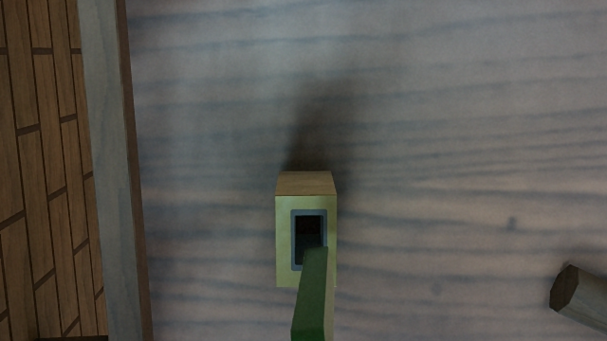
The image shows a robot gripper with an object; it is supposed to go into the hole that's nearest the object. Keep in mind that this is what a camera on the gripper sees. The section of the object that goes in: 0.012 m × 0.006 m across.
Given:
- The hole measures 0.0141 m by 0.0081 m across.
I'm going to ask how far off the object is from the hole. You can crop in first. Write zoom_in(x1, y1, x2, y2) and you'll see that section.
zoom_in(240, 180, 400, 340)
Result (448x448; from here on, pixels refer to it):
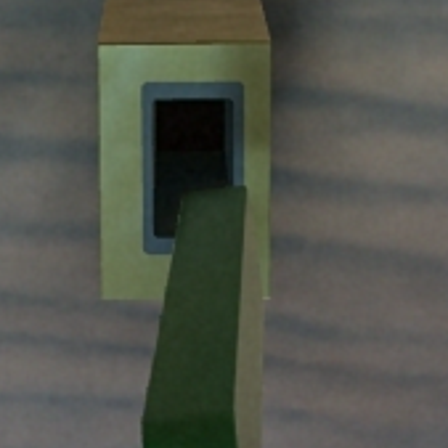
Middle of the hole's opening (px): [193, 168]
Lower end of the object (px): [224, 244]
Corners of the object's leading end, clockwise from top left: [184, 196], [249, 188], [263, 293], [198, 300]
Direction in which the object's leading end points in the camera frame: [0.05, -0.14, 0.99]
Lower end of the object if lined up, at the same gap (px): [194, 205]
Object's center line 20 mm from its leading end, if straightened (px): [230, 316]
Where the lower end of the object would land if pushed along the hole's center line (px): [220, 205]

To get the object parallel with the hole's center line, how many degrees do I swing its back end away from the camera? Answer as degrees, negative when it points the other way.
1.4

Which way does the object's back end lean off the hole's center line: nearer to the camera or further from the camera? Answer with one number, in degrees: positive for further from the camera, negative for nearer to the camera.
-1.4

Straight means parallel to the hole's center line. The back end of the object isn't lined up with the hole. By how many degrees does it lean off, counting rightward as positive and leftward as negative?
-2.9°

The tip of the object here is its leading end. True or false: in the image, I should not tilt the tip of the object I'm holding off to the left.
False

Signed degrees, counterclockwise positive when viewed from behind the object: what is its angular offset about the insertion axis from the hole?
+7.3

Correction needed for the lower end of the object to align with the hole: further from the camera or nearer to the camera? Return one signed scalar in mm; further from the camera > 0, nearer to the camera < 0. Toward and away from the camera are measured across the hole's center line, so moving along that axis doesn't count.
-3.9

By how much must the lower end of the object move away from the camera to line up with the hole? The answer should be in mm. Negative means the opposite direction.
-3.9
